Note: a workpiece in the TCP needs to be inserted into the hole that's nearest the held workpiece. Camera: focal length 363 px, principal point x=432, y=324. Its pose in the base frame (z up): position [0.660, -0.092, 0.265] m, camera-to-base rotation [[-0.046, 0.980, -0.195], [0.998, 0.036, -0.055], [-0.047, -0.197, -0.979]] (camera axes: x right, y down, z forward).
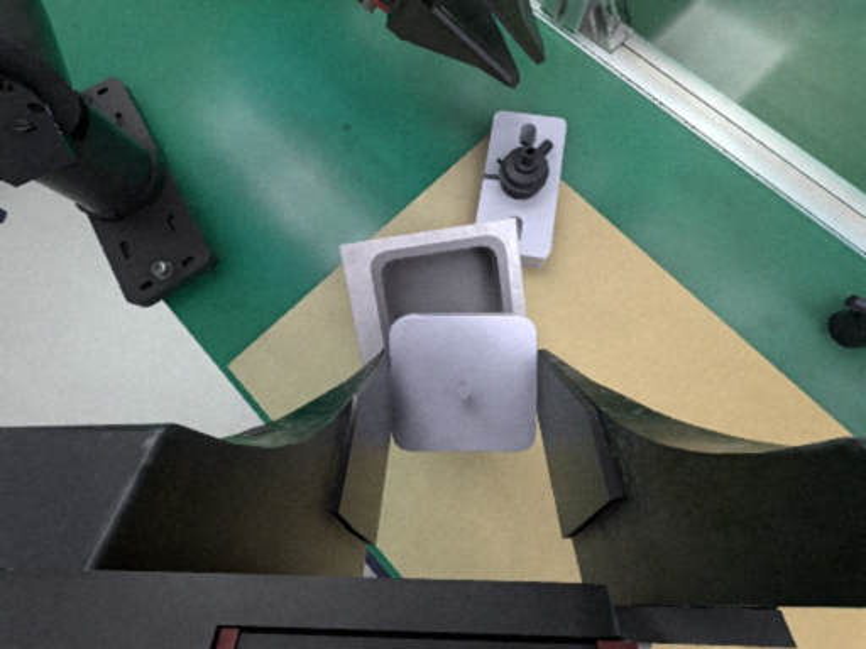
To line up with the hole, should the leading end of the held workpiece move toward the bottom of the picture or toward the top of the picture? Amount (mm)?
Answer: up, 25.2 mm

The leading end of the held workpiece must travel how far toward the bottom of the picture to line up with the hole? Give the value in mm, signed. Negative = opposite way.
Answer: -25.2

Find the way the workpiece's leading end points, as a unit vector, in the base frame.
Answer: [-0.28, -0.02, -0.96]

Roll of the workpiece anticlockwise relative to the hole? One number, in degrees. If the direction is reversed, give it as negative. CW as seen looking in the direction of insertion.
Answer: -7.6

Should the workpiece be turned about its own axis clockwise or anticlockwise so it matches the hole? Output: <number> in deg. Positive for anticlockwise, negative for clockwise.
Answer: 7.6

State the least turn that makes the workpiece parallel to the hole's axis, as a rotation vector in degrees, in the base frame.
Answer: [-2, 6, 1]

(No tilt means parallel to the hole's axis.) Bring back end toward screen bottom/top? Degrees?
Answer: Toward screen bottom, 5.8°

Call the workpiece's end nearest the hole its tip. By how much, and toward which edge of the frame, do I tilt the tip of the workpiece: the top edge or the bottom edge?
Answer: 5.8° toward the top edge

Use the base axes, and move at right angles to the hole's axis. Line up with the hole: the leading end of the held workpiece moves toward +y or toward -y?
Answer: -y

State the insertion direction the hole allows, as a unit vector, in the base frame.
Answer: [-0.37, -0.06, -0.93]
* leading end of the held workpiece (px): x=461, y=373
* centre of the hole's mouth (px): x=444, y=307
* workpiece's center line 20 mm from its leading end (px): x=462, y=384
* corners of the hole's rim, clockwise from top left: x=378, y=261, x=495, y=243, x=508, y=351, x=397, y=367
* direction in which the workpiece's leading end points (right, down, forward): [0.04, -0.08, 1.00]
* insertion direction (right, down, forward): [0.00, -0.18, 0.98]
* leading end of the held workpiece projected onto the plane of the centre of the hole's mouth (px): x=457, y=357
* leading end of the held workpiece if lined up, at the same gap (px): x=446, y=315
